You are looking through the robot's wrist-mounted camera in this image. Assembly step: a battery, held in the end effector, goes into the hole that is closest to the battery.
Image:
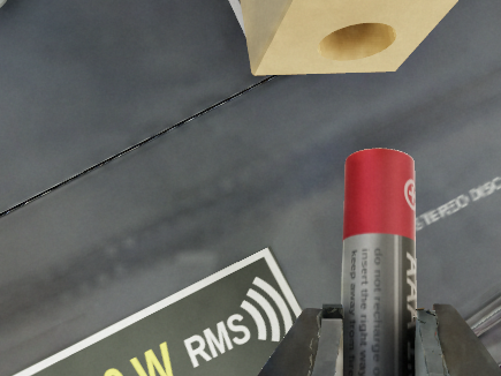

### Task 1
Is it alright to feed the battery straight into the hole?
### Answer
No. Swing the battery's back end 12° to the right and 6° further from the camera, pivoting on its leading end. Then push it straight in.
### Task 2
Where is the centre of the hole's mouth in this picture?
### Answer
(357, 42)
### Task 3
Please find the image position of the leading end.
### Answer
(379, 152)
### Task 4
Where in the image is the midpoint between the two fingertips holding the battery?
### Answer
(379, 344)
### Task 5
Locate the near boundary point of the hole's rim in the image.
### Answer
(353, 24)
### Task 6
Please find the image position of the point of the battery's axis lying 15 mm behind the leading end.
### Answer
(379, 251)
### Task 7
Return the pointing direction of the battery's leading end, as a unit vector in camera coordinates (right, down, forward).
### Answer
[0.03, -0.90, 0.43]
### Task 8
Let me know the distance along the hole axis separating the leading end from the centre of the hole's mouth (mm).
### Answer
19
